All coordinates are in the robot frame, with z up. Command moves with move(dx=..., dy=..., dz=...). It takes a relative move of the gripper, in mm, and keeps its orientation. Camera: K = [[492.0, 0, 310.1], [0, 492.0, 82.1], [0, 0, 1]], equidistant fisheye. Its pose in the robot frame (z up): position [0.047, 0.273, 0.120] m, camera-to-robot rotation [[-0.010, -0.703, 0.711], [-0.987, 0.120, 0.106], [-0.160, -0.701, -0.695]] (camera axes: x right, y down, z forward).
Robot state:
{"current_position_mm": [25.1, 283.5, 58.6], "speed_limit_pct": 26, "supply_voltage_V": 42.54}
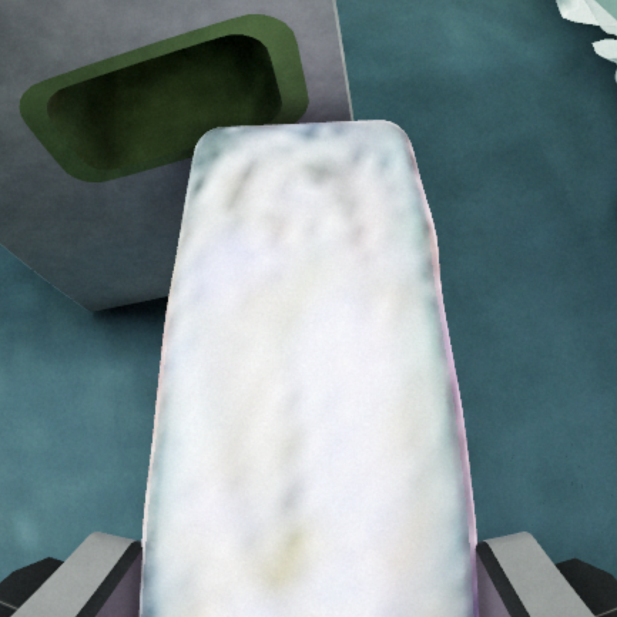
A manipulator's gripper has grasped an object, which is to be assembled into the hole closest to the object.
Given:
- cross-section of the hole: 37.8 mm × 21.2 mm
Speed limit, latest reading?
26%
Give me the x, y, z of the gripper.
[25.1, 283.5, 58.6]
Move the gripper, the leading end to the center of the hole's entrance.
move(dx=0.4, dy=20.8, dz=13.1)
